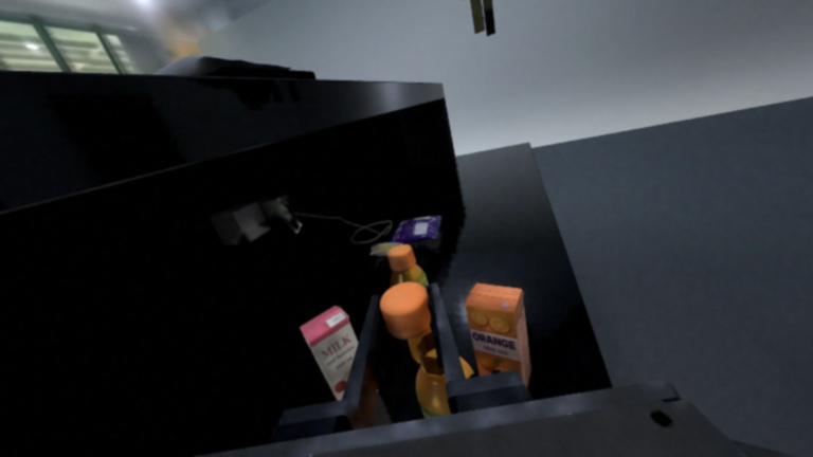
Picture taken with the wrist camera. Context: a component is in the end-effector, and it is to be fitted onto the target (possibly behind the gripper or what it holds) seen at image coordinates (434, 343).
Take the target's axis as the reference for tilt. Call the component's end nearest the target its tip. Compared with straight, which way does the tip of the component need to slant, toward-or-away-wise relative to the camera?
Toward the camera
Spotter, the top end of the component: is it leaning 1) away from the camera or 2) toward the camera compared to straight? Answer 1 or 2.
2
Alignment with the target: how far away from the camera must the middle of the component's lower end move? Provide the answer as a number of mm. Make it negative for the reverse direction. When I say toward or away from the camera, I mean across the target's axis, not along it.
1
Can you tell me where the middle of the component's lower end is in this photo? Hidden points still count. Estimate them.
[410, 319]
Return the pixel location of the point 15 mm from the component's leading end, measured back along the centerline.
[404, 301]
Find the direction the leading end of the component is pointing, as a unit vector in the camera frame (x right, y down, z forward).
[0.25, 0.87, 0.43]
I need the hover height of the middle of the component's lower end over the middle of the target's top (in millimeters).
26 mm
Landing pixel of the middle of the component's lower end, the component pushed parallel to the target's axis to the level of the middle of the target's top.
[419, 349]
